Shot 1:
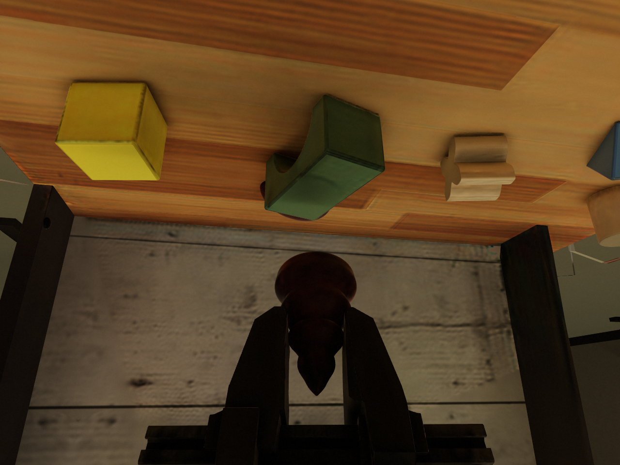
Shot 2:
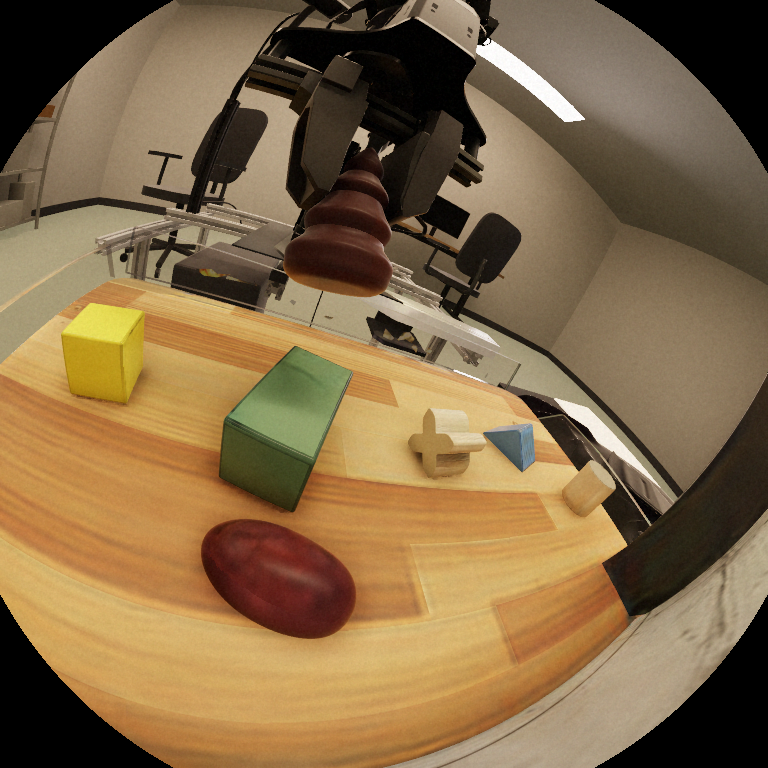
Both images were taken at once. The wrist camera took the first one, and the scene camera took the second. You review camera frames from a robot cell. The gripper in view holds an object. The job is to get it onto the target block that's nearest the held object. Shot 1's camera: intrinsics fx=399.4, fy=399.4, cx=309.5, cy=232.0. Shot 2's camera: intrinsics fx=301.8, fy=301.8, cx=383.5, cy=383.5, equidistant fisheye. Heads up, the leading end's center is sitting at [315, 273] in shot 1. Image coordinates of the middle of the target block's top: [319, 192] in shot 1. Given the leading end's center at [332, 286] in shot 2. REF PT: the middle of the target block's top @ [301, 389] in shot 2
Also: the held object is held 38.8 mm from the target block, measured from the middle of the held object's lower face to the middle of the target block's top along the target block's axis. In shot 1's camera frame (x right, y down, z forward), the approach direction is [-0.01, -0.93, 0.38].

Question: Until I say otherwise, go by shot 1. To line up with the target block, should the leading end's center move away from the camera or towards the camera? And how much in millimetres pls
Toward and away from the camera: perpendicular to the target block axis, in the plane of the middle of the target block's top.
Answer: away, 0.4 mm

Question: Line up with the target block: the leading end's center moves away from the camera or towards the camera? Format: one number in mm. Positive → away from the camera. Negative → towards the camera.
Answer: +0.4

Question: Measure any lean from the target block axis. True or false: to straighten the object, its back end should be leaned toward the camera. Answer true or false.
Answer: false
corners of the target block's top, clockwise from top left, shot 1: [263, 210], [326, 151], [387, 170], [314, 222]
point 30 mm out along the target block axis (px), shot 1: [320, 254]
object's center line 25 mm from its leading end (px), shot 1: [315, 323]
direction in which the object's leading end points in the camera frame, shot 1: [0.00, -0.68, 0.73]
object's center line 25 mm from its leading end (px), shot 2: [351, 213]
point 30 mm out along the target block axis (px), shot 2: [329, 314]
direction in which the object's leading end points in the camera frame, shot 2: [-0.21, 0.97, 0.11]
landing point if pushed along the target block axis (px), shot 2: [295, 388]
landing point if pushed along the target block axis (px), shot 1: [314, 192]
